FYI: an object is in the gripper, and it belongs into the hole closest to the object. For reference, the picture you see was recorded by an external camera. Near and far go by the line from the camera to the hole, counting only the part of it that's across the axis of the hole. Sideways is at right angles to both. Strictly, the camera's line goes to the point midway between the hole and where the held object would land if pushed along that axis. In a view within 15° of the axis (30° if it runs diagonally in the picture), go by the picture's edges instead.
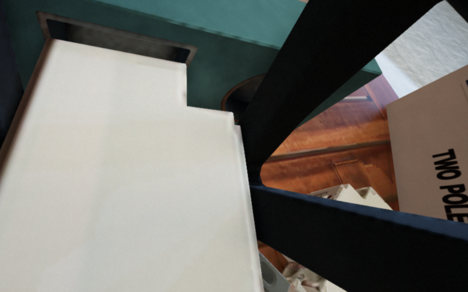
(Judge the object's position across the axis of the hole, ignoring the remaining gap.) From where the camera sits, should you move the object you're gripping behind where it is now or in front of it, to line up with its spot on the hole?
In front

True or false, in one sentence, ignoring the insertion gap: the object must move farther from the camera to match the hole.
False, it must not move farther from the camera.
